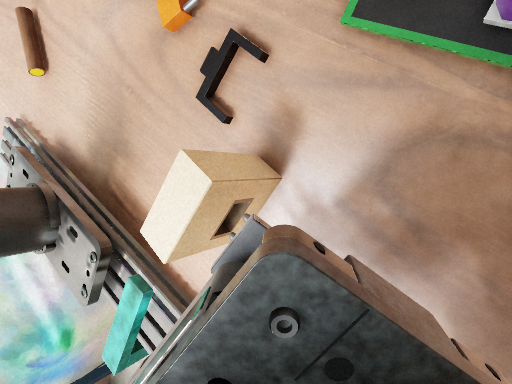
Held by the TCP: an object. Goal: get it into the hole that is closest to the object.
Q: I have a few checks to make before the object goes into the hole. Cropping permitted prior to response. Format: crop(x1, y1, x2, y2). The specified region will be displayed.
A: crop(190, 160, 290, 260)
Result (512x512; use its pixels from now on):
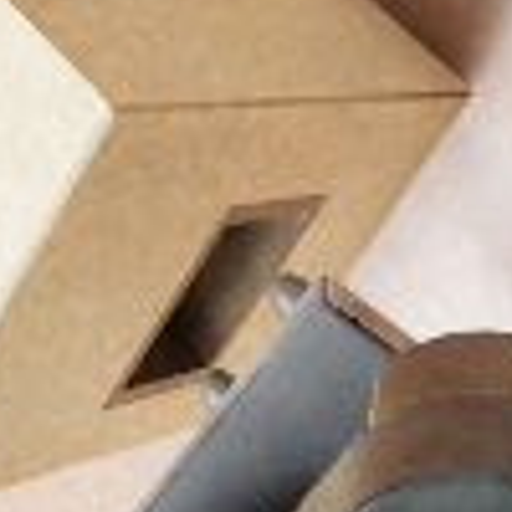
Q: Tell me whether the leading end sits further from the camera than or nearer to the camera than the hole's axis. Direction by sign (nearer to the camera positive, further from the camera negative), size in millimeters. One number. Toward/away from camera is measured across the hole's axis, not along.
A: 9
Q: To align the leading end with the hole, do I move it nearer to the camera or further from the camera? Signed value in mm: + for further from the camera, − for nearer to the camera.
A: 9
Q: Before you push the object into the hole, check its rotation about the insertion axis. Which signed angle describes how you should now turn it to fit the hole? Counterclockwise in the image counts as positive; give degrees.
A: +6°
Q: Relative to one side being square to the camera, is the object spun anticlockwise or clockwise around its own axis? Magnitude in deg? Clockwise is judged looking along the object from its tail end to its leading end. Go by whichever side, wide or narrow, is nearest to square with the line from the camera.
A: anticlockwise, 26°
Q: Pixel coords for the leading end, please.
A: (243, 330)
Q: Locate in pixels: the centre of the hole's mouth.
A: (216, 301)
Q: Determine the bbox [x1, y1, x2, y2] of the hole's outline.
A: [120, 212, 310, 391]
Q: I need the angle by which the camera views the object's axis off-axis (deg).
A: 67°
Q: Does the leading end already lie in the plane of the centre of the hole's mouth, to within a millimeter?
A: no
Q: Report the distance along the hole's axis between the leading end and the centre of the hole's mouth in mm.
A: 9 mm
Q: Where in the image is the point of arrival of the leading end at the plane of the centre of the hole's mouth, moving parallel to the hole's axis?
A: (194, 278)
